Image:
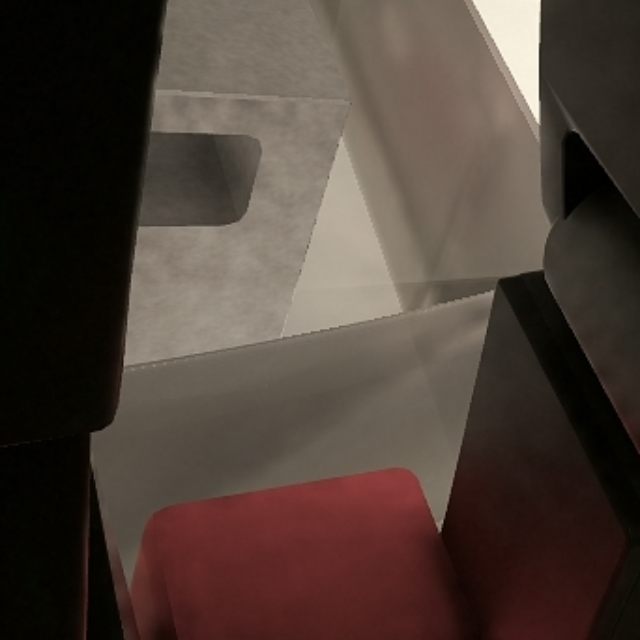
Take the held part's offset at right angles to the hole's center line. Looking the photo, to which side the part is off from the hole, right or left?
Right

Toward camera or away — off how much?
5 mm toward the camera.
